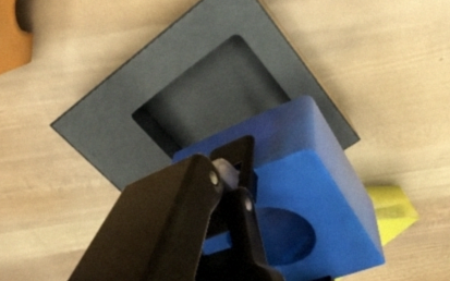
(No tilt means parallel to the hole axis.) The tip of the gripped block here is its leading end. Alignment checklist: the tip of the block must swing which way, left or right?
left
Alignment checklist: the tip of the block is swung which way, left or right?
right
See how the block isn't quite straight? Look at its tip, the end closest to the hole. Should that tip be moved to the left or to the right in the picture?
Left
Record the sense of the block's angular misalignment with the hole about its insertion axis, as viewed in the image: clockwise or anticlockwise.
clockwise
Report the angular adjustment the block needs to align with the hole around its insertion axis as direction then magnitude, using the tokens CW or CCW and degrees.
CCW 8
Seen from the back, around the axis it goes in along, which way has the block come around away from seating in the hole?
Clockwise
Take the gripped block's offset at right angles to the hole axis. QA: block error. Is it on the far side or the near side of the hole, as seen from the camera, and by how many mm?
Far side, 10.2 mm
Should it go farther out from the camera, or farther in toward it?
Farther in toward the camera, 10.2 mm.
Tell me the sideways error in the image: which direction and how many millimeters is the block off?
Right, 28.9 mm
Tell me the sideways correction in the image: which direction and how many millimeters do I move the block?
Left, 28.9 mm
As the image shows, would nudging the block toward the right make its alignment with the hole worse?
Yes
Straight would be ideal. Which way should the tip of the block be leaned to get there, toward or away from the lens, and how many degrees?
Away from the lens, 12°
